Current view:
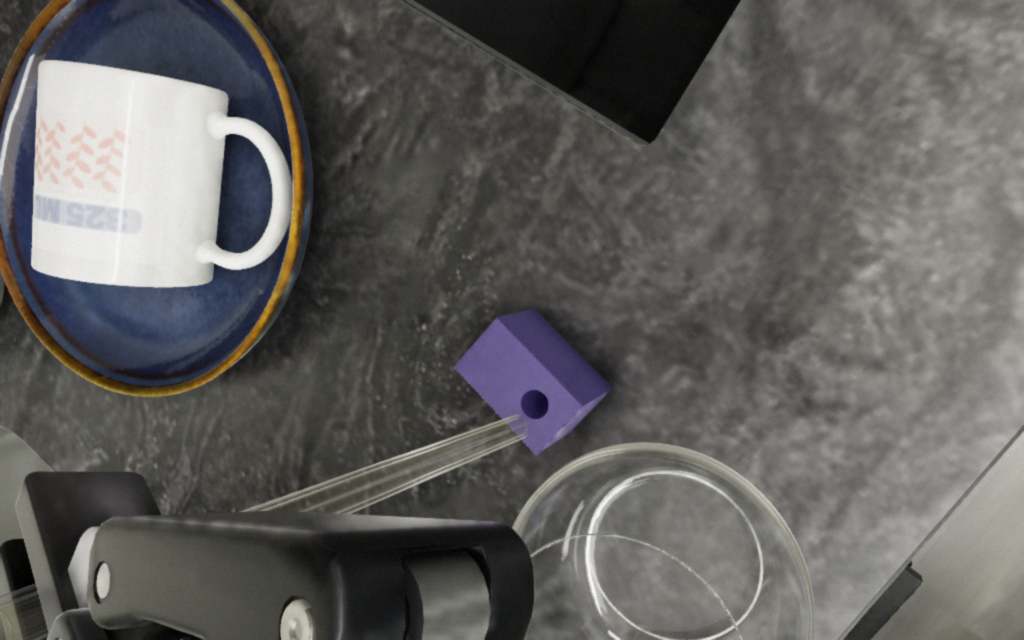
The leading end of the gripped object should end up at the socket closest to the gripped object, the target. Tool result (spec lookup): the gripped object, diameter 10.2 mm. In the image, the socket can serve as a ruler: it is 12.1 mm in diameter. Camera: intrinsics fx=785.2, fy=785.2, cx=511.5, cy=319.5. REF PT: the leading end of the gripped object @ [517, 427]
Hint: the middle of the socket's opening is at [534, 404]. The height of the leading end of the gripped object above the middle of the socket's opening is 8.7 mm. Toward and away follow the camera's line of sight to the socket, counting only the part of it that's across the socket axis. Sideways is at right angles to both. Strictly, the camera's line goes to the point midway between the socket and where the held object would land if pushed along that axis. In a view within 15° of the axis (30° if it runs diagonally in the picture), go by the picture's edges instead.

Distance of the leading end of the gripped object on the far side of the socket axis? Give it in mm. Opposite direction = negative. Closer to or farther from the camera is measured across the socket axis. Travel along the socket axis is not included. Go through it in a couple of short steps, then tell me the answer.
Leading end at [517, 427], socket at [534, 404]
Gap along the axis ≈ 8.7 mm
Pushed straight in, it lands at [525, 422]
Its miss has a component of 16.2 px away from the camera
Scale that way ≈ 2.22 px/mm
Offset = 16.2 / 2.22 = 7.3 mm
Answer: 7.3

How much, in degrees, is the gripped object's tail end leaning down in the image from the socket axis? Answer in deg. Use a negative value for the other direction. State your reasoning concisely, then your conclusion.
Leading end at [517, 427]
50 mm back along its center line: [460, 449]
If it were straight, that would be at [462, 458]
The difference has a component of 8.2 px up in the image
At about 2.94 px/mm, that's 8.2 / 2.94 = 2.8 mm
Its tail end leans asin(2.8 / 50) = 3° that way, so its leading end points down in the image
Answer: -3
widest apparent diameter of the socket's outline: 30 px
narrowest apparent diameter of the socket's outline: 27 px
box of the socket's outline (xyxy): [520, 389, 548, 419]
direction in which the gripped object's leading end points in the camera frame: [0.40, -0.03, 0.92]
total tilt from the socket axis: 3°
